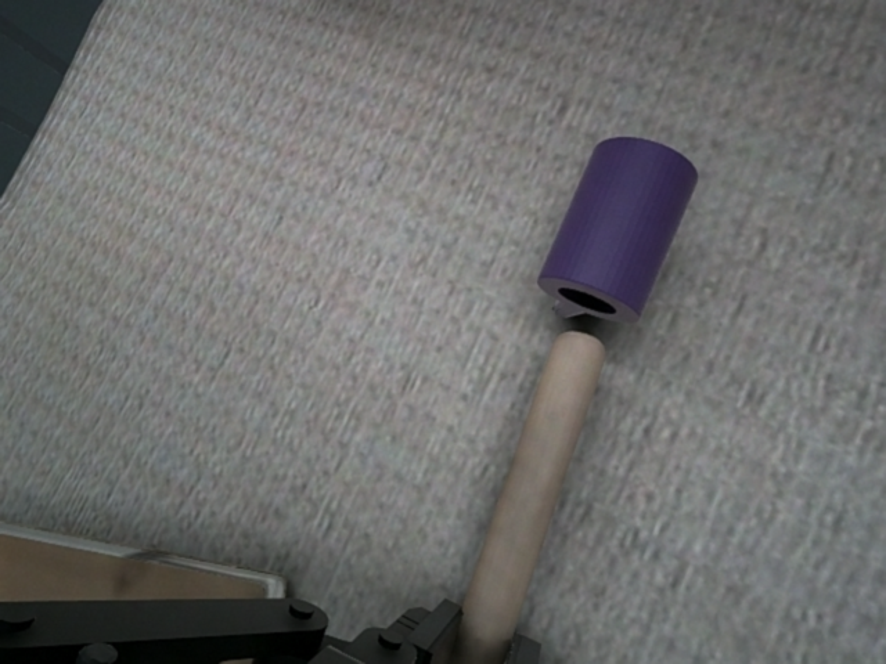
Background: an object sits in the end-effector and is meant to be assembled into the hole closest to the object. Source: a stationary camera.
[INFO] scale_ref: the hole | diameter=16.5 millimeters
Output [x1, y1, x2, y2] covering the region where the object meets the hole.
[420, 220, 740, 540]
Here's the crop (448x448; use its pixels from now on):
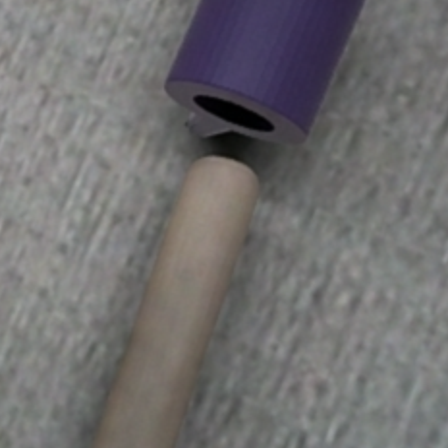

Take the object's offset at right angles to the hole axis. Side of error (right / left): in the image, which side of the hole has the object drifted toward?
Right

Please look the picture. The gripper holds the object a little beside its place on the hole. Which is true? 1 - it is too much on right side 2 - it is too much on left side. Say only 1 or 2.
1

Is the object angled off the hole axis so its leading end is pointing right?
No

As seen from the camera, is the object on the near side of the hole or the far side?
far

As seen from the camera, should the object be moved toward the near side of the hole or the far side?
near
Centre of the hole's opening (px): [233, 113]
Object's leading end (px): [229, 163]
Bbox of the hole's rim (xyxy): [192, 95, 274, 131]
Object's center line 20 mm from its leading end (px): [199, 257]
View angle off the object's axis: 79°
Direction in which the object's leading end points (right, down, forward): [0.33, -0.94, 0.12]
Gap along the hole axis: 7.7 mm
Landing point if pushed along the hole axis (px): [243, 128]
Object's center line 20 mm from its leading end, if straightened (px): [190, 253]
